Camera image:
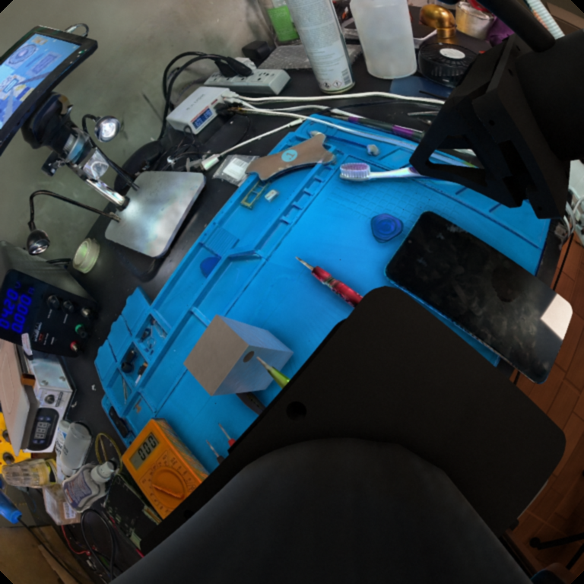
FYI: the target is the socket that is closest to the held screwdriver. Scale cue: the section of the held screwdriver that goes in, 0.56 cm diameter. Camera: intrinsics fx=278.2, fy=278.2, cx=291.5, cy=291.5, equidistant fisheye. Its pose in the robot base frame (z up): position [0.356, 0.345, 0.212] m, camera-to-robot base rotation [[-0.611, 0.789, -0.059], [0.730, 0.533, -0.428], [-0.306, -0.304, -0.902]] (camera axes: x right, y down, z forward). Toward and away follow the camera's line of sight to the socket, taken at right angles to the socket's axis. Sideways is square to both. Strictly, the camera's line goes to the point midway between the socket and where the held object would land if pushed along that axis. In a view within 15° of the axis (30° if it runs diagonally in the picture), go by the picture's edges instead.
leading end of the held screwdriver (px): [257, 357]
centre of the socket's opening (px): [248, 356]
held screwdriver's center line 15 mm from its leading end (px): [274, 373]
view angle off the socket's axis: 66°
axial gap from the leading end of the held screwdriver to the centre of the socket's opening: 3 mm
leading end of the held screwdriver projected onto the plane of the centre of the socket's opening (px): [253, 354]

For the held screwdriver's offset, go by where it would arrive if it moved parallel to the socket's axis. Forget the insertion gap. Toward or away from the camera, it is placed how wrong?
Too far away from the camera

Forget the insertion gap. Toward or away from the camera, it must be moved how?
Toward the camera

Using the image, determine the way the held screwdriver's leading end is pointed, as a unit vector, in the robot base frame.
[-0.02, -1.00, 0.01]

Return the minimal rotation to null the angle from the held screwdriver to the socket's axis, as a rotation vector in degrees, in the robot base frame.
[0, 0, 1]

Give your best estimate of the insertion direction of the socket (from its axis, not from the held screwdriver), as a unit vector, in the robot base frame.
[0.00, -1.00, 0.00]

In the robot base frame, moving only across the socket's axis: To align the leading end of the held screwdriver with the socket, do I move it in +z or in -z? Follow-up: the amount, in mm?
3 mm +z
